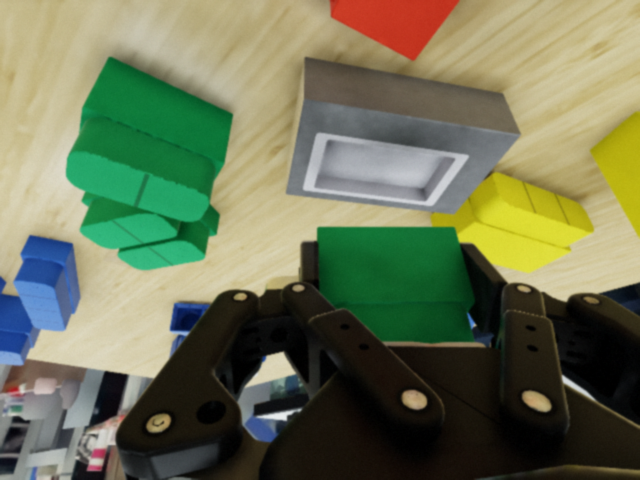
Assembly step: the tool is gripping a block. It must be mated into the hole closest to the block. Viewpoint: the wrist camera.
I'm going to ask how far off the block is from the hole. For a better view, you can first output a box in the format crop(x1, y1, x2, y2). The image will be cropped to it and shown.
crop(230, 60, 560, 390)
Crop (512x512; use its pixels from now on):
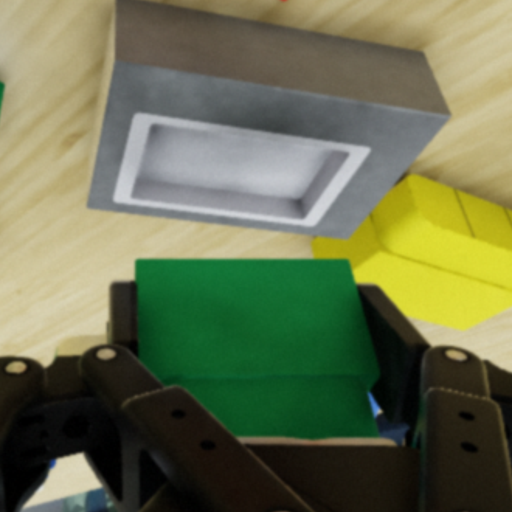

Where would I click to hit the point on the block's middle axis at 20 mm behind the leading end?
(242, 345)

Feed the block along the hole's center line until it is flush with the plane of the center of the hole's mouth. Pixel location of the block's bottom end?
(222, 184)

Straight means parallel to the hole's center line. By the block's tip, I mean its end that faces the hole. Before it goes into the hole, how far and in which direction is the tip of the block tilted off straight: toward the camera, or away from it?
4° away from the camera

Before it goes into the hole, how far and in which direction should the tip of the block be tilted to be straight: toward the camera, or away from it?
4° toward the camera

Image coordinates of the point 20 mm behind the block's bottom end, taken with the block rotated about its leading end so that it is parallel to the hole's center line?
(241, 347)

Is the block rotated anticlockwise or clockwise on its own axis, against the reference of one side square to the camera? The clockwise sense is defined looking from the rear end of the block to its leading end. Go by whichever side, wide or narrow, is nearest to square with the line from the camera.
clockwise

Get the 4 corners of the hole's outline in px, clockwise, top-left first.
(151, 122), (351, 152), (304, 220), (129, 198)

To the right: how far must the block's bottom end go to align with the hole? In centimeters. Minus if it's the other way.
+0.47

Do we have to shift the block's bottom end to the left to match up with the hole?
no

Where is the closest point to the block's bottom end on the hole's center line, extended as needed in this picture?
(249, 282)

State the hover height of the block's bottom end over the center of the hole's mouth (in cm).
4.37

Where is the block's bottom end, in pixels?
(235, 289)

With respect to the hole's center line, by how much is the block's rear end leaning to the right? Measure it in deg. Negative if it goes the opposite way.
+1

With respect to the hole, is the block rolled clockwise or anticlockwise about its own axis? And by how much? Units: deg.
10° anticlockwise

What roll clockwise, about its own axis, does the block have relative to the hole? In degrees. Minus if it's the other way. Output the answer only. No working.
-10

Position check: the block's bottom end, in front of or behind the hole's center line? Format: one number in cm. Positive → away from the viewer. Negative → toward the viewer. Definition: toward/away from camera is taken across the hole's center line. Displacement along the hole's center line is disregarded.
+0.31

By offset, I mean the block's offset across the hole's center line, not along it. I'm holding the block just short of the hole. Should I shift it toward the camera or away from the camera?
I should shift it toward the camera.
